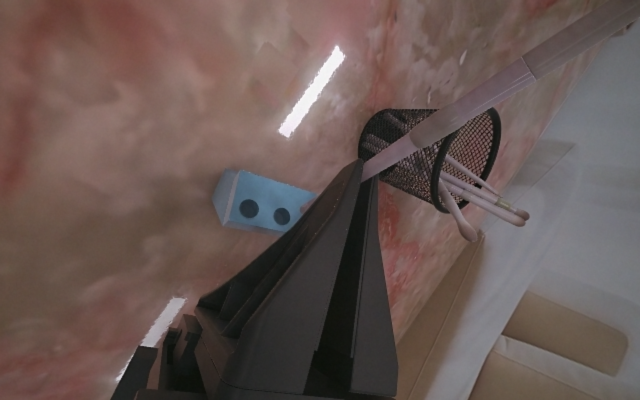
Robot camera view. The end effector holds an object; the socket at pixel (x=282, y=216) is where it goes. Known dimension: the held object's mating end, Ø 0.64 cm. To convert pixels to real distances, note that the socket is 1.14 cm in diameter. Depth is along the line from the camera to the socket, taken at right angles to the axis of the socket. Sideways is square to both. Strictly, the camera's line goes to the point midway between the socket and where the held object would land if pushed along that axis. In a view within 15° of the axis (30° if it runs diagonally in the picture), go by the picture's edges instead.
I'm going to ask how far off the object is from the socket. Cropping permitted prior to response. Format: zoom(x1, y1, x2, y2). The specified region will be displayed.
zoom(250, 160, 350, 260)
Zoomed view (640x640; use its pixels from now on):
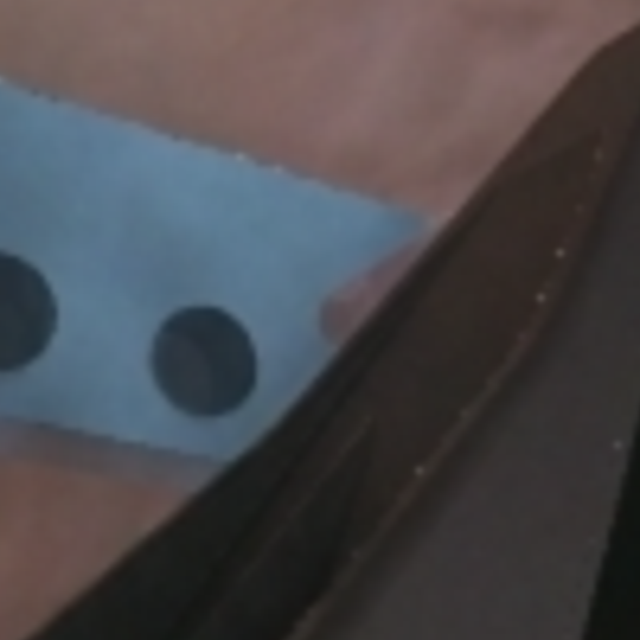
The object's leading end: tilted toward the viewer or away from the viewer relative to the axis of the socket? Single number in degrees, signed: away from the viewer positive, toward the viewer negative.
-5
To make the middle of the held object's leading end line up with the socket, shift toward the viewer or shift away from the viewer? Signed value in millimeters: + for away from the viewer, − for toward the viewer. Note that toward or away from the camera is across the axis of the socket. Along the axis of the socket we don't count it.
-7
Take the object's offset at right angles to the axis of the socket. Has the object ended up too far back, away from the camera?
Yes
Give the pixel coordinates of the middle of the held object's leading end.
(334,329)
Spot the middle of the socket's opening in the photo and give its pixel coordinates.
(204,361)
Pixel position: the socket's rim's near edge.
(155,384)
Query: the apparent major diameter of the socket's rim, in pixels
115 px
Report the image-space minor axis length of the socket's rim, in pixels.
104 px
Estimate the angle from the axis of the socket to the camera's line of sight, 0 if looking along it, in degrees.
26 degrees
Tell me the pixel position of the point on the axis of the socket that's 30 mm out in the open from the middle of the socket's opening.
(349,289)
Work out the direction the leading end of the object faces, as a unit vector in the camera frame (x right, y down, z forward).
[-0.56, 0.35, 0.75]
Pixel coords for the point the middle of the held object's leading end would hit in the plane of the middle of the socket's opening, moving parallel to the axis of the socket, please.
(275,356)
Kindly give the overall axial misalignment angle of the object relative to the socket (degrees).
7 degrees
